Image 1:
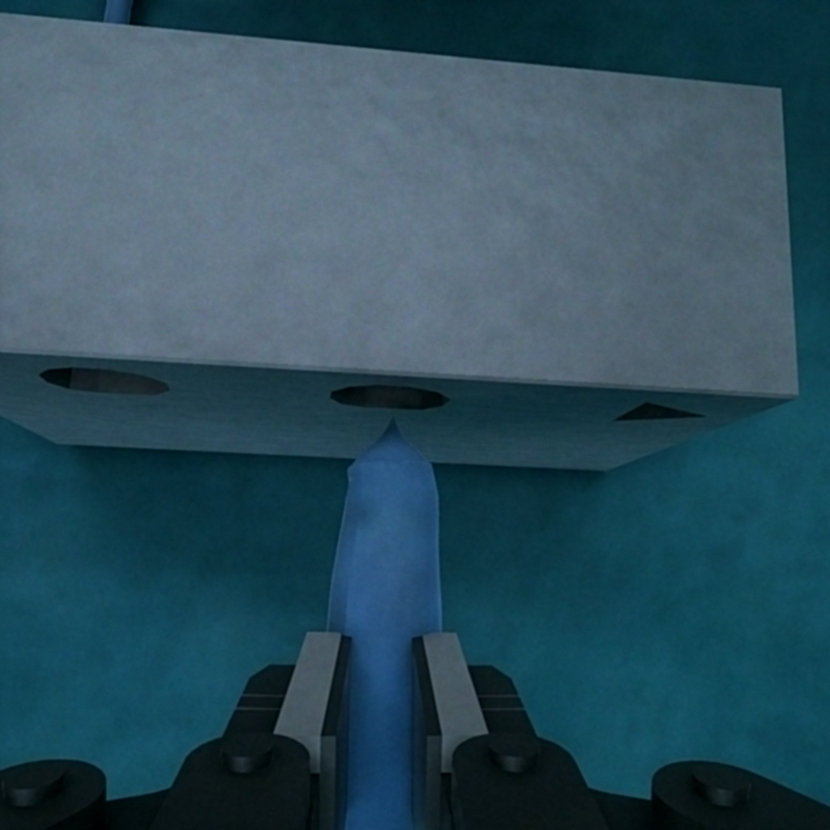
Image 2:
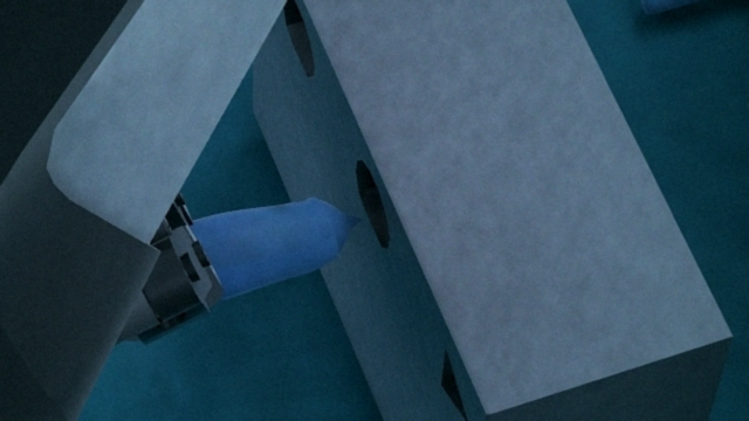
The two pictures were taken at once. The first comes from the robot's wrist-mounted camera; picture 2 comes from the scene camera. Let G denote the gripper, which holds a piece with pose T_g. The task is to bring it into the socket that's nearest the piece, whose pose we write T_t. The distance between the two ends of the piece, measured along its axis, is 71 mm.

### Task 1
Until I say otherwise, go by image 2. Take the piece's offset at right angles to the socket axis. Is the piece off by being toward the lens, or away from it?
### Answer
Away from the lens, 2.0 mm.

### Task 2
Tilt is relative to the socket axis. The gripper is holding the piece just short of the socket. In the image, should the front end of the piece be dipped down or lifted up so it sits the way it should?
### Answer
up

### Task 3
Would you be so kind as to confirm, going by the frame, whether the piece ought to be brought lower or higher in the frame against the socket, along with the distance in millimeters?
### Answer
Higher, 2.1 mm

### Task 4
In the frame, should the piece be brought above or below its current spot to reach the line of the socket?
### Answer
Above

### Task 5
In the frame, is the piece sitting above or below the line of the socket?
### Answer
Below

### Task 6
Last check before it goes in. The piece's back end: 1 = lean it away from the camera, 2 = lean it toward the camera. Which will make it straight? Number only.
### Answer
1

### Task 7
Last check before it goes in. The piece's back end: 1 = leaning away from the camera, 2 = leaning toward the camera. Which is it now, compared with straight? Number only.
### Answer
2
